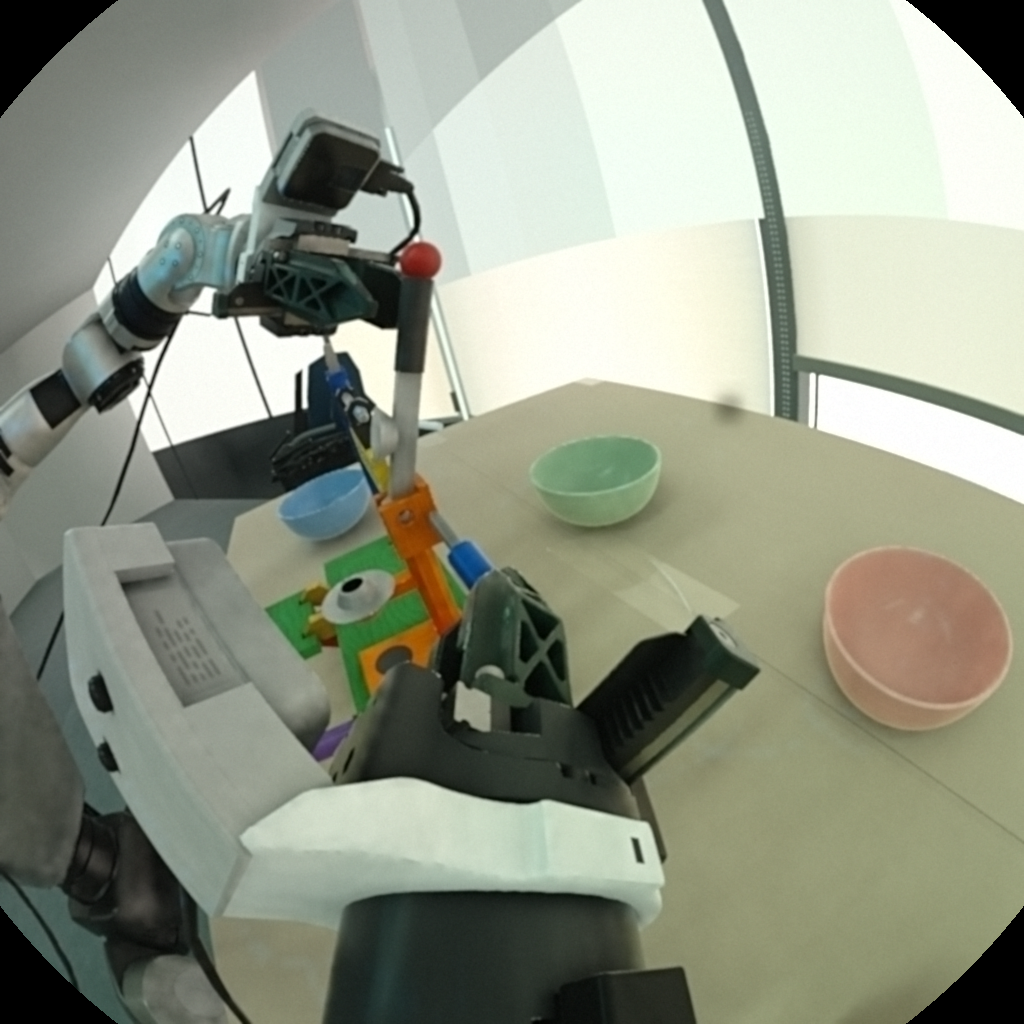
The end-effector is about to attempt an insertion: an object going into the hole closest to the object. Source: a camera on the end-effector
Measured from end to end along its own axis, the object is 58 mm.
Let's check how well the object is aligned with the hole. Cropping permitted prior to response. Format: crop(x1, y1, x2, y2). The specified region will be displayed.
crop(380, 470, 480, 570)
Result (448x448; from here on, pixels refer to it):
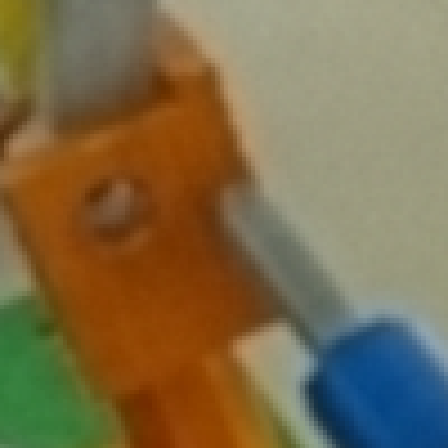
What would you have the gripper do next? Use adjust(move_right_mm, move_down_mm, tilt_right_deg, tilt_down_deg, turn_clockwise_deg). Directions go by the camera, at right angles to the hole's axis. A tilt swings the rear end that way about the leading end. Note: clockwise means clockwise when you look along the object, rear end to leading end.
adjust(-10.9, 0.8, -9, -19, 0)
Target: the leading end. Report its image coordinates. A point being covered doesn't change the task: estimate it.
[232, 197]
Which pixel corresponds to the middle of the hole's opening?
[114, 216]
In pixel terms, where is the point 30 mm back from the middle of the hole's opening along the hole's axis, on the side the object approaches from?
[204, 356]
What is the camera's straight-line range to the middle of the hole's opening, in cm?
18.8 cm
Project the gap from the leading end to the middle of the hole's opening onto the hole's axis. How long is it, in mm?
2.7 mm
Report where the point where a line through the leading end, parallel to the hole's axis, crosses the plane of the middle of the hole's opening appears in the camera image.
[224, 187]
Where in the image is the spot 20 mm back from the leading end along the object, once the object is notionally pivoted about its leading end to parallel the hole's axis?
[301, 284]
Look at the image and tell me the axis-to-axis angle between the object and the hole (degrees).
21
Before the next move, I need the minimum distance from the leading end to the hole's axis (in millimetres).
10.9
